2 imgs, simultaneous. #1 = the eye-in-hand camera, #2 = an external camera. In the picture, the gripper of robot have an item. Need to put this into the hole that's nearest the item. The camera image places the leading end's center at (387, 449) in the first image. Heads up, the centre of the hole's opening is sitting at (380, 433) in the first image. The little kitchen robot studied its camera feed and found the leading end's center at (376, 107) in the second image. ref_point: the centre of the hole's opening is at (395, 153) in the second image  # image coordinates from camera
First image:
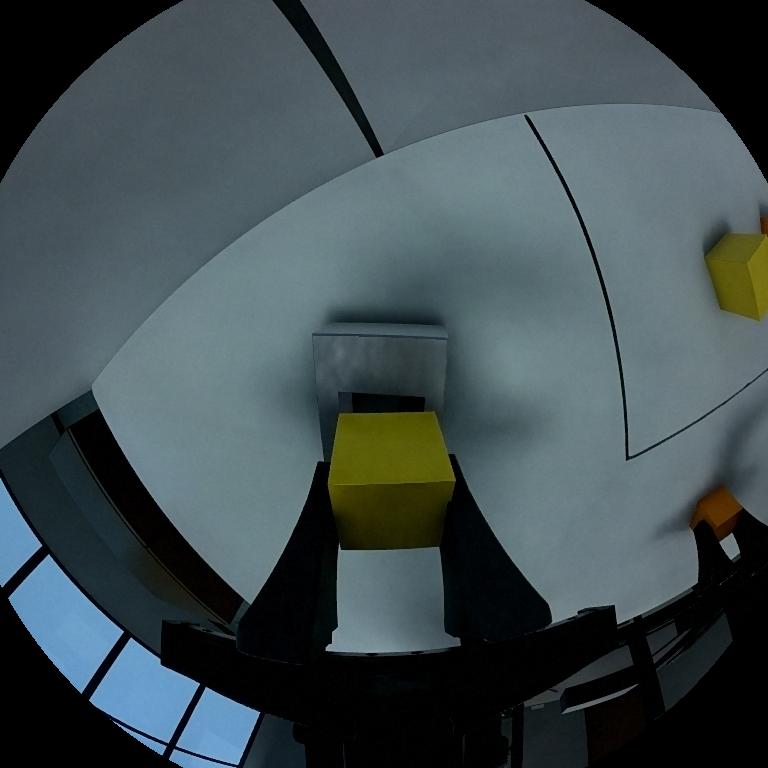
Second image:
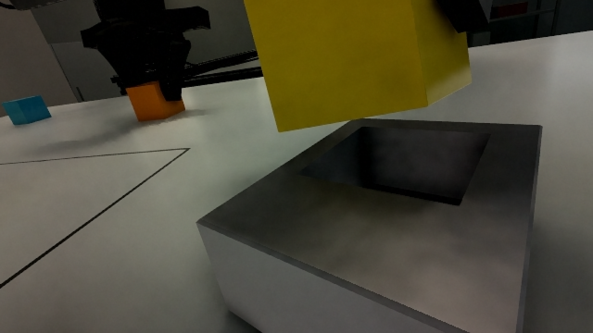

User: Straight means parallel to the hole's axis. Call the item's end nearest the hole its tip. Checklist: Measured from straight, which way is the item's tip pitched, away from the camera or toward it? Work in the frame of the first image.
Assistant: The tip is pitched 3° toward the camera.

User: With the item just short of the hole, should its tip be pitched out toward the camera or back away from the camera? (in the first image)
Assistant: Back away from the camera

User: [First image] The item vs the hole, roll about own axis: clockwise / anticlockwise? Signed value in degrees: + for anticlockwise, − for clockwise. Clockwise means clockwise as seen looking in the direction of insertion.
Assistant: 0

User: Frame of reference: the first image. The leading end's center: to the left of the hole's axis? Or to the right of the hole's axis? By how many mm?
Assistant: 5.3 mm right

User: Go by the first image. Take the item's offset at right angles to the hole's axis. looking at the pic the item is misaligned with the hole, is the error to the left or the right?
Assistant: to the right

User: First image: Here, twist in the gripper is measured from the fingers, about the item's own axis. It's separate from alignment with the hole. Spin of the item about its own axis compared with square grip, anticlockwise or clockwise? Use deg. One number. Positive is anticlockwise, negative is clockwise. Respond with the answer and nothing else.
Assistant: 1
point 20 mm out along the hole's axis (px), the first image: (372, 456)
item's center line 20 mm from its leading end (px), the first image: (389, 481)
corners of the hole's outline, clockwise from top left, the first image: (337, 391), (424, 397), (419, 470), (343, 462)
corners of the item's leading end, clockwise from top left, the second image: (277, 133), (350, 108), (472, 83), (427, 107)
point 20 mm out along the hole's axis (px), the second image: (393, 82)
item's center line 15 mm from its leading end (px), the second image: (365, 52)
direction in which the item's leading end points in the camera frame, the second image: [0.24, 0.95, 0.20]
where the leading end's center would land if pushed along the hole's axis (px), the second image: (378, 150)
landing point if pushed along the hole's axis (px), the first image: (391, 434)
